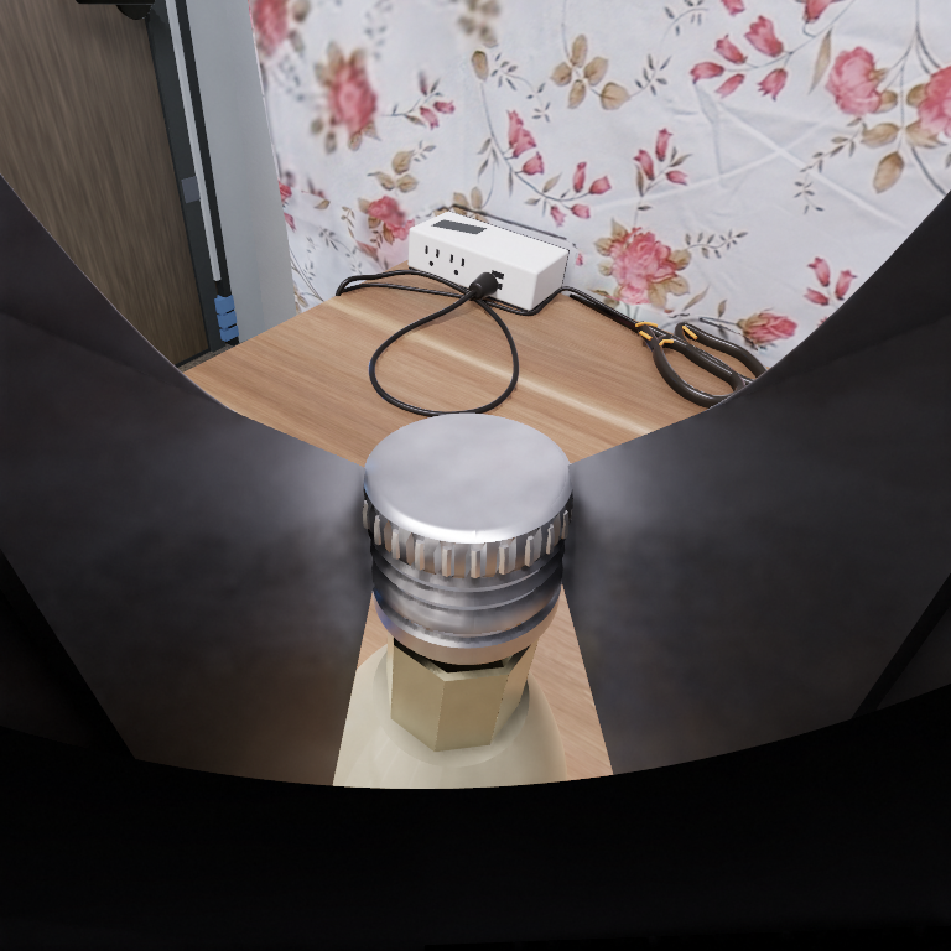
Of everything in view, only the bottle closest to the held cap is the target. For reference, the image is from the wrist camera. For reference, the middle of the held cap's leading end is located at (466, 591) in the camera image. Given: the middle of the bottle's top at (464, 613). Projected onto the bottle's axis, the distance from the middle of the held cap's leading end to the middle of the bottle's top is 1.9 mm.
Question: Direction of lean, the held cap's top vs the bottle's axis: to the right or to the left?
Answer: Left
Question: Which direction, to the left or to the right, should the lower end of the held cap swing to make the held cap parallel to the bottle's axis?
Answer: Left
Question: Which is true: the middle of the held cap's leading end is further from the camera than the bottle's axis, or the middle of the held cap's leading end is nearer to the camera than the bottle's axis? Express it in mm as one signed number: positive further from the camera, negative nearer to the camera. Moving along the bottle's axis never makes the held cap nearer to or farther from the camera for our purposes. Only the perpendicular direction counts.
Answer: +3.5
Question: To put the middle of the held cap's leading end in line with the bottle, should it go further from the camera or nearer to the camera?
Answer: Nearer
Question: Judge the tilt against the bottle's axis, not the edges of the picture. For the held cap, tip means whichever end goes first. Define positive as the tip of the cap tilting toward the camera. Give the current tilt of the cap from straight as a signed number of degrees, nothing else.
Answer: 3
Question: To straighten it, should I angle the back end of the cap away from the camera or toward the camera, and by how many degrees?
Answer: Toward the camera, 3 degrees
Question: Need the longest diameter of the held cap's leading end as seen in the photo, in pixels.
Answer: 183 px
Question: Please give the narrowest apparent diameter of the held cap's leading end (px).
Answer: 140 px
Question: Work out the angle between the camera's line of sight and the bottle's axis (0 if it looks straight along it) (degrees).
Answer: 37°
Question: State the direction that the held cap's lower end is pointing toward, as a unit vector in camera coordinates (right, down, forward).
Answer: [-0.02, 0.79, 0.62]
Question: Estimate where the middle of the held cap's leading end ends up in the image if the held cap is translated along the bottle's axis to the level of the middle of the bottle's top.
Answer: (465, 597)
